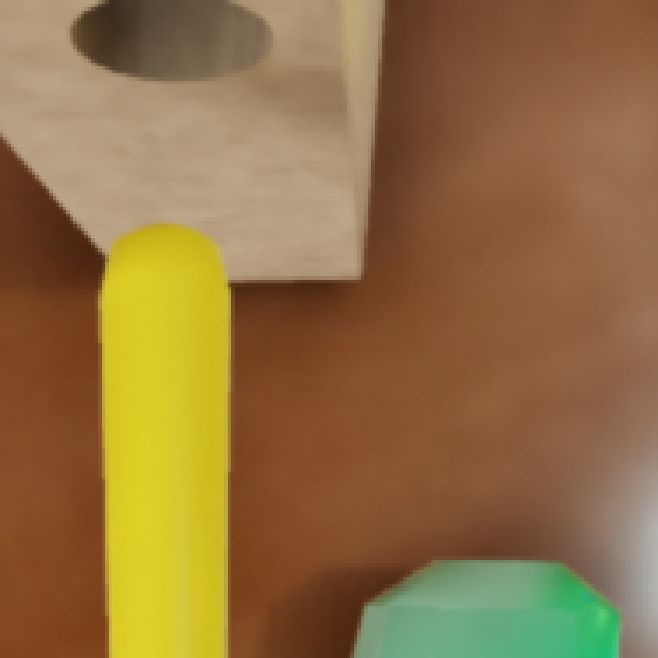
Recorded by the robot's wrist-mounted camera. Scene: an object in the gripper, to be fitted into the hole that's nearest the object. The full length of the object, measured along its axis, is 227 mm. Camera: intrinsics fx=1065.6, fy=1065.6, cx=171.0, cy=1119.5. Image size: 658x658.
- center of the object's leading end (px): (164, 235)
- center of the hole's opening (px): (172, 40)
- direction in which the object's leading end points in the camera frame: [0.01, -0.93, -0.37]
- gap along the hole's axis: 8.0 mm
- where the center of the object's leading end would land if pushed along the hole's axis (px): (167, 56)
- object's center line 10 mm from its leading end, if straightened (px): (162, 431)
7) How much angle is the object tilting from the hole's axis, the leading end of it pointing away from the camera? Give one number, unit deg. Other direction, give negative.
+5.4
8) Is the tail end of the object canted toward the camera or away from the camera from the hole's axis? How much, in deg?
5.4° toward
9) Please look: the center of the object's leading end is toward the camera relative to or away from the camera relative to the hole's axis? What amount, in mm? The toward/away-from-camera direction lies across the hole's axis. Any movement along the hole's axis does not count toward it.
2.1 mm away
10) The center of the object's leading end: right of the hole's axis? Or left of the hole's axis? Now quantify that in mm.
0.3 mm left
